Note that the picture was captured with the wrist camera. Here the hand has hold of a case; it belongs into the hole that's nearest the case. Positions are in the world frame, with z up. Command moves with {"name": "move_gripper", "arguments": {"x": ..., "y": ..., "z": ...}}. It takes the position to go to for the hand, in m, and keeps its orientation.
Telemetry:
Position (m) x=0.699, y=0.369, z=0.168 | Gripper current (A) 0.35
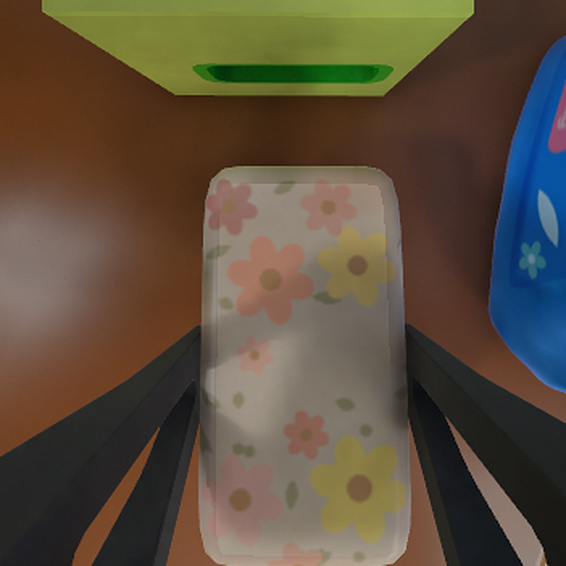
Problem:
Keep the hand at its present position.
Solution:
{"name": "move_gripper", "arguments": {"x": 0.699, "y": 0.369, "z": 0.168}}

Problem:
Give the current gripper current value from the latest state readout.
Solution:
0.35 A
